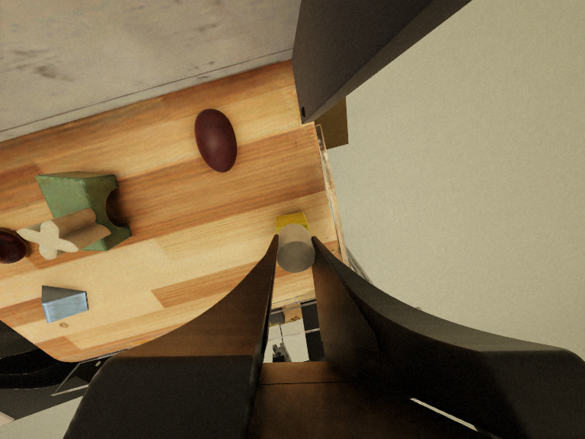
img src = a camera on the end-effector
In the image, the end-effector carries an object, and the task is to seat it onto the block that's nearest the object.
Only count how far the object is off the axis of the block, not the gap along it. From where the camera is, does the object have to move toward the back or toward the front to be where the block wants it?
back

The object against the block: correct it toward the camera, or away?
away
